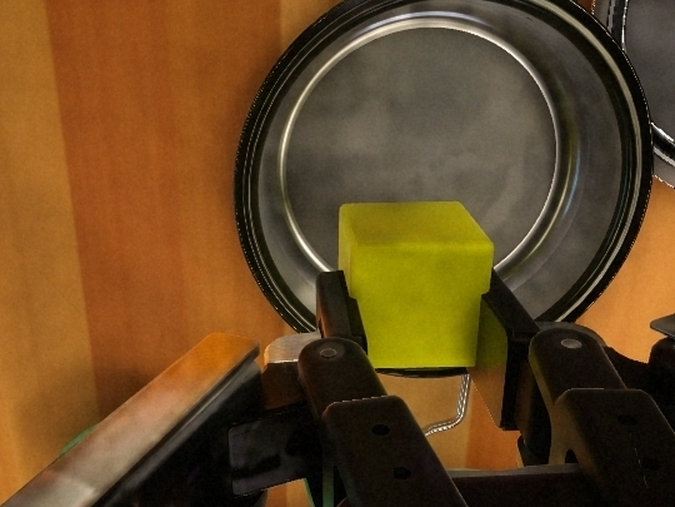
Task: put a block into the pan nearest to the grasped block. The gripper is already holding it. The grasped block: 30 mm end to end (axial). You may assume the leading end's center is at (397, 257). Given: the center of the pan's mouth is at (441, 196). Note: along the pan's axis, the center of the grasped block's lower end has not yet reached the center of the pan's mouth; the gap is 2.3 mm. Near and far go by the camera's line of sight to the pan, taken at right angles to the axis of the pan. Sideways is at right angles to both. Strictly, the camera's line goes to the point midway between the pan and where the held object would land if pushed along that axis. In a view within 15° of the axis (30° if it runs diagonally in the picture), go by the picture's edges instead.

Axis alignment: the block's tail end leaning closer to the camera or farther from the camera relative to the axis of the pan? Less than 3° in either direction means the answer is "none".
none
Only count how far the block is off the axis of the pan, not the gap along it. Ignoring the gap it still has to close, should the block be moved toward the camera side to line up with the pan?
Yes
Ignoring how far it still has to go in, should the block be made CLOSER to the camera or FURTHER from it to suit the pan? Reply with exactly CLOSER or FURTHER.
CLOSER
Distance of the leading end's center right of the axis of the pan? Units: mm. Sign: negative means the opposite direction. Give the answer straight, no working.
-16.4
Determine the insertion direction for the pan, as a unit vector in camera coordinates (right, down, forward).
[0.01, -0.40, 0.92]
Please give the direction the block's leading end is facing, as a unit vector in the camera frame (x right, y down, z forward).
[-0.01, -0.42, 0.91]
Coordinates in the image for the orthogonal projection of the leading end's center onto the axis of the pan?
(443, 198)
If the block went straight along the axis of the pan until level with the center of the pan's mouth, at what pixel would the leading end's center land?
(395, 254)
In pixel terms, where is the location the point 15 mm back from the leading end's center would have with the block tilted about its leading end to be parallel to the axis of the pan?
(406, 280)
